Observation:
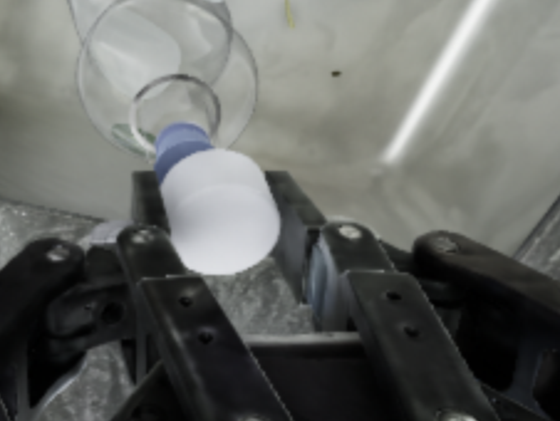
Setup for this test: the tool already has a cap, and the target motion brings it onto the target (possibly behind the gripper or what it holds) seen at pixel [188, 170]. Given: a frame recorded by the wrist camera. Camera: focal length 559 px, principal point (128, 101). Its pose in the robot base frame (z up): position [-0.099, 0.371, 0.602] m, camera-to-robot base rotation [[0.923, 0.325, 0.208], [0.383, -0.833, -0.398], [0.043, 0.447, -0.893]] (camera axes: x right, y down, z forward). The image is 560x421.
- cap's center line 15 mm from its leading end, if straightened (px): (222, 227)

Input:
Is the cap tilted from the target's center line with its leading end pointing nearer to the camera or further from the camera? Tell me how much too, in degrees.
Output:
nearer, 1°

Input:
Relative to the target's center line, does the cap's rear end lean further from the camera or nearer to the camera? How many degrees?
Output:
further, 1°

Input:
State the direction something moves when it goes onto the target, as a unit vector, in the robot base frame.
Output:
[0.00, 0.00, -1.00]

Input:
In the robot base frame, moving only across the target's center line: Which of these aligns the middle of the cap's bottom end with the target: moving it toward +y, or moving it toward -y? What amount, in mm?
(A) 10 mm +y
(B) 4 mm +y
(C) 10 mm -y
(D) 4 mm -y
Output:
B
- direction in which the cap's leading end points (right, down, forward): [-0.05, -0.46, 0.89]
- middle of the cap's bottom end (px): (212, 194)

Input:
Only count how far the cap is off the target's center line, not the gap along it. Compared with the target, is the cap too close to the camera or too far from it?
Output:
Too far

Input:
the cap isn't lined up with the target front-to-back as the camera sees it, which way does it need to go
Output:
forward, toward the camera

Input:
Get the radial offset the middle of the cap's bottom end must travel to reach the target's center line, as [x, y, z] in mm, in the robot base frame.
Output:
[-9.5, 4.2, 0.0]
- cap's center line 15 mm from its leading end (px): (222, 227)
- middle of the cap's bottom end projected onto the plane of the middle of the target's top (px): (211, 191)

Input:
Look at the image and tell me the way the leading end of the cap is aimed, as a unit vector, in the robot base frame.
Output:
[-0.01, 0.01, -1.00]
